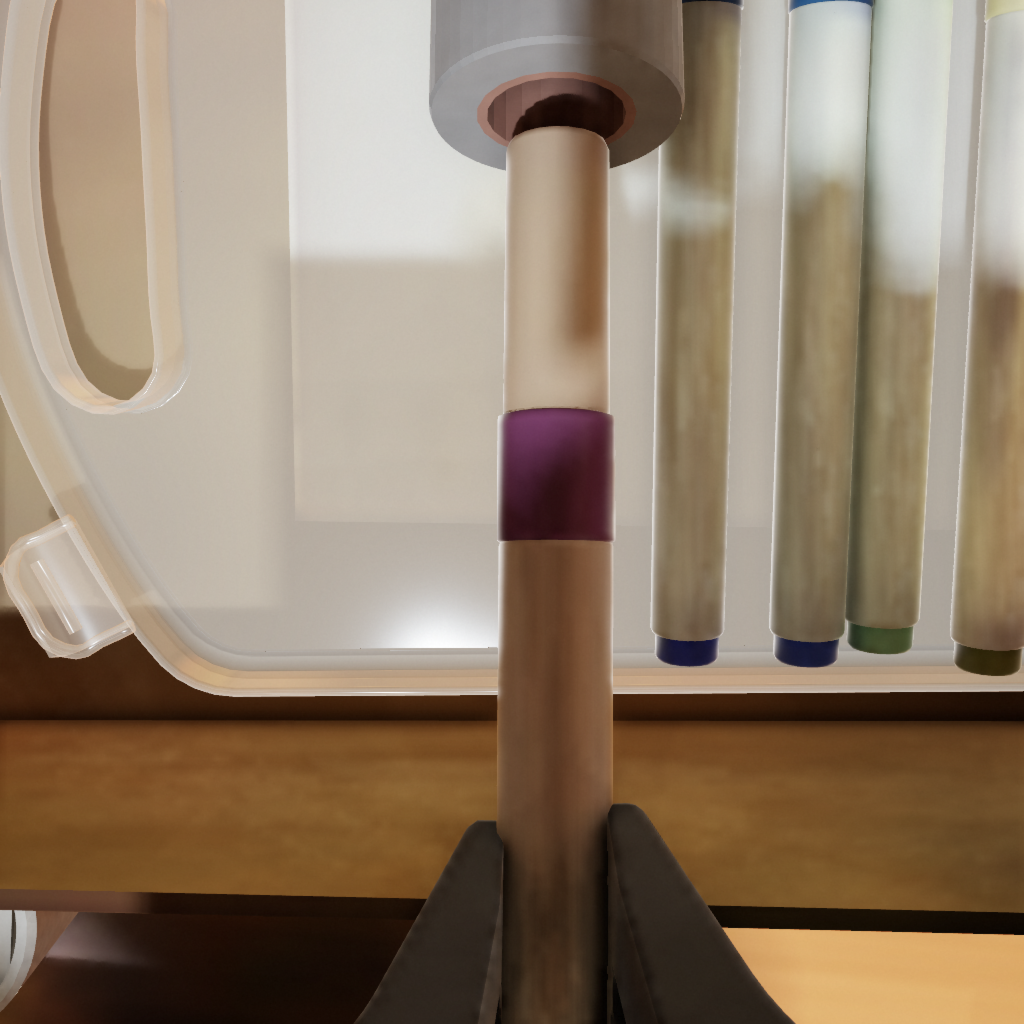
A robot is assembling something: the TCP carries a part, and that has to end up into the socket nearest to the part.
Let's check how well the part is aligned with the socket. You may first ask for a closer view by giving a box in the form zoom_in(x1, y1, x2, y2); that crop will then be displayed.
zoom_in(330, 10, 900, 580)
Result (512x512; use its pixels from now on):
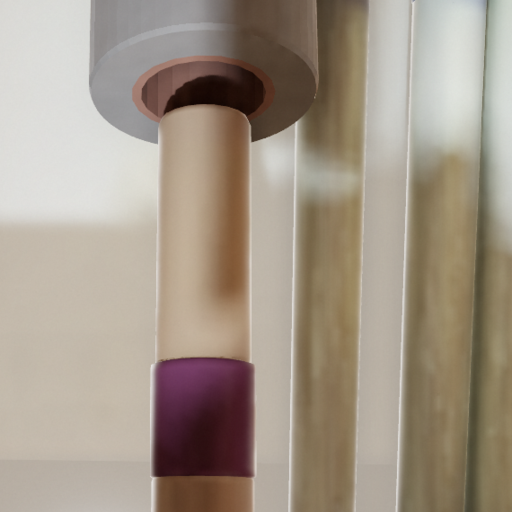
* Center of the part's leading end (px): (204, 118)
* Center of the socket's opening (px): (203, 95)
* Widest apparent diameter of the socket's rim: 124 px
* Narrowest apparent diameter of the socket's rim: 65 px
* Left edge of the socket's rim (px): (140, 96)
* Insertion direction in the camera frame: [0.00, -0.98, 0.20]
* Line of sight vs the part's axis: 68°
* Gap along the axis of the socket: 3.1 mm
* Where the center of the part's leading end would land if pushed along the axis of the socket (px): (204, 91)
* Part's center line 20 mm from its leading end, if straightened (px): (205, 299)
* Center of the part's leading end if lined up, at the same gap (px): (203, 122)
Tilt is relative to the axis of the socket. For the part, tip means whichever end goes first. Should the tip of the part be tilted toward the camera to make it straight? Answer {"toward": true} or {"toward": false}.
{"toward": false}
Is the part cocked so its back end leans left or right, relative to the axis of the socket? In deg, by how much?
0°
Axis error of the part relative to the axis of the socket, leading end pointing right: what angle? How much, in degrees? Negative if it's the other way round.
0
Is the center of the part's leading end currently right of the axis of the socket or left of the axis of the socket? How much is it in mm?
0.1 mm right
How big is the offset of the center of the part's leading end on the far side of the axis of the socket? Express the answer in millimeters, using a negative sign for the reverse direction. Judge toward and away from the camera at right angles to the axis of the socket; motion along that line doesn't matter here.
-0.7
